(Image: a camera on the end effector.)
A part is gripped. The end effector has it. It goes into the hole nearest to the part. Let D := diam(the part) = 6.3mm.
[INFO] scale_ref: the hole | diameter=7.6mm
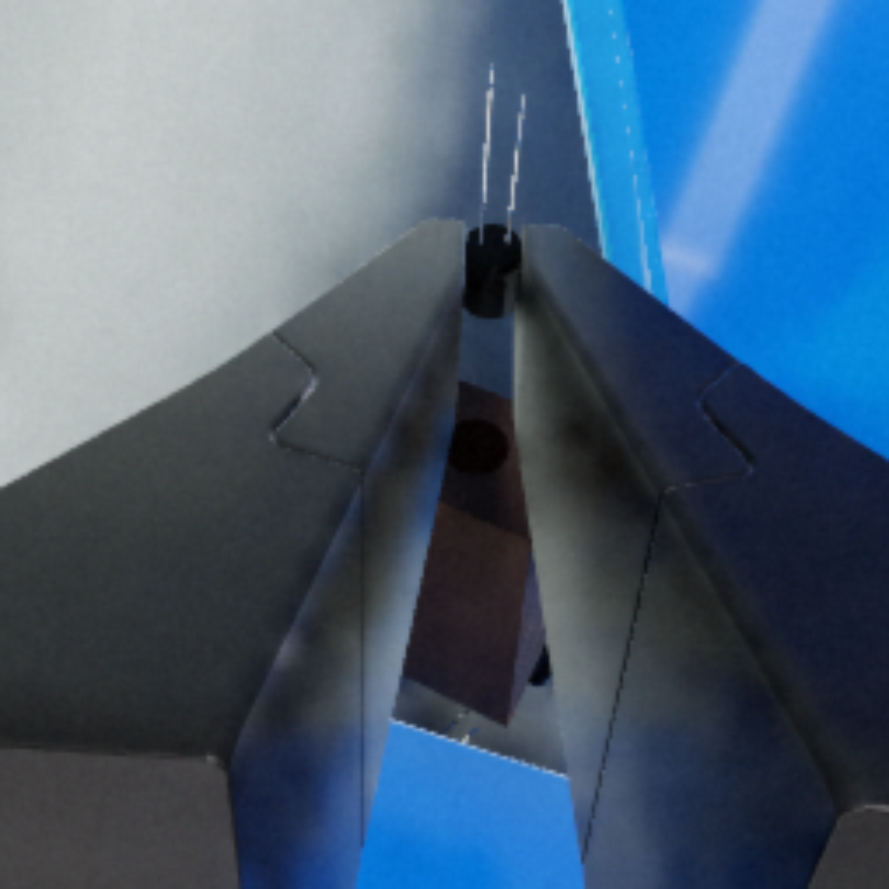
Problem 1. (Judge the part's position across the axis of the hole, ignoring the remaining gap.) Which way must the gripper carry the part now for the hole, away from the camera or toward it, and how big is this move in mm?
Toward the camera, 2 mm.

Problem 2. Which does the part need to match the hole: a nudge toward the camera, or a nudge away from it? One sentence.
It needs a nudge toward the camera.

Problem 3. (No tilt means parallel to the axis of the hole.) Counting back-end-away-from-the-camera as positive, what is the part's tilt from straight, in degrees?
-6 degrees
